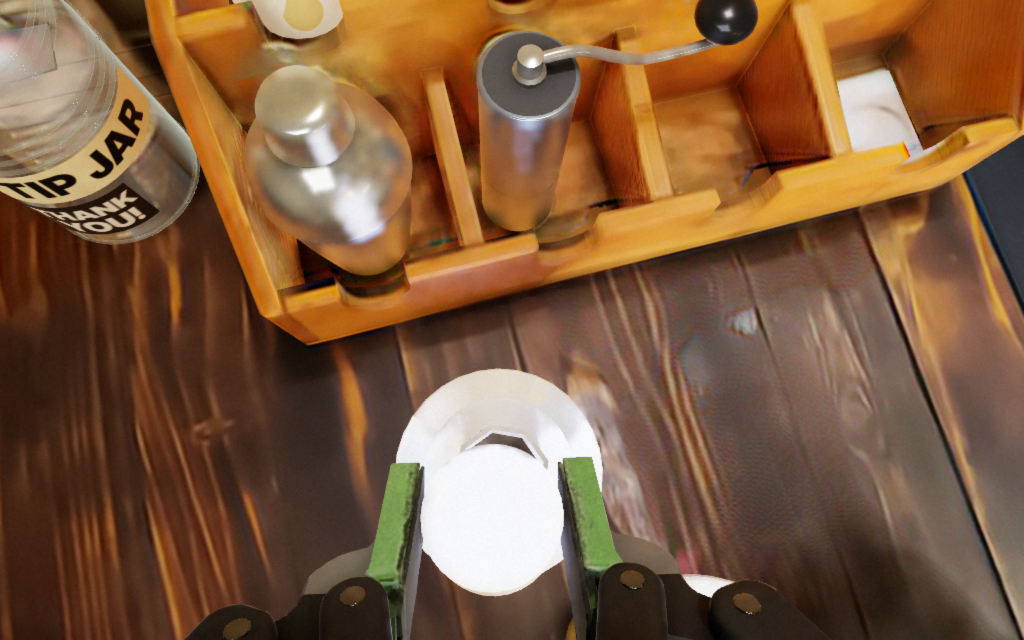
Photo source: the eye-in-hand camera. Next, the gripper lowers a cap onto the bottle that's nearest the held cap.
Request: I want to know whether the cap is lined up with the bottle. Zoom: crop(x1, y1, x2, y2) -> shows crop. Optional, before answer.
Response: crop(320, 330, 630, 640)
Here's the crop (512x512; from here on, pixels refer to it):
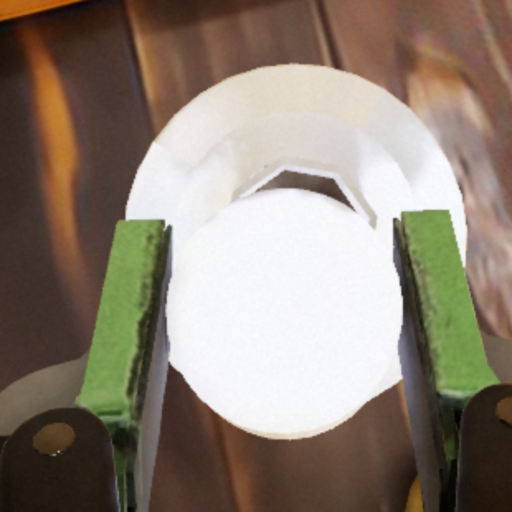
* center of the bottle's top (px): (299, 235)
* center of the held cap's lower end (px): (287, 323)
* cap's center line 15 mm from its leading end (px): (285, 308)
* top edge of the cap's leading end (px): (288, 218)
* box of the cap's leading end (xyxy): [182, 218, 392, 439]
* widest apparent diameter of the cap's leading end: 221 px
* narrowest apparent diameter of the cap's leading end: 210 px
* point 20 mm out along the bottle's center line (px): (301, 235)
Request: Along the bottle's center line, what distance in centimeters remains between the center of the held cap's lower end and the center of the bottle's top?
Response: Can't tell exactly when looking along the axis: about 0.40 to 2.30 cm. A side view would help.
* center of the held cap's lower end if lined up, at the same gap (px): (300, 235)
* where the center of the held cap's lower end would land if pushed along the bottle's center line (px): (287, 316)
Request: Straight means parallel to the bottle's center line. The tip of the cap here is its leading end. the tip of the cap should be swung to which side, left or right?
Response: left
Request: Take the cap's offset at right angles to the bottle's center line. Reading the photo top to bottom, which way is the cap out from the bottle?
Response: Toward the bottom
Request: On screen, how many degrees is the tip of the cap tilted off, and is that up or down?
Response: 12.8°, down
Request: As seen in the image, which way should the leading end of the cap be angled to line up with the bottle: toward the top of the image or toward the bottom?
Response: top
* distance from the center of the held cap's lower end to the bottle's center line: 1.35 cm
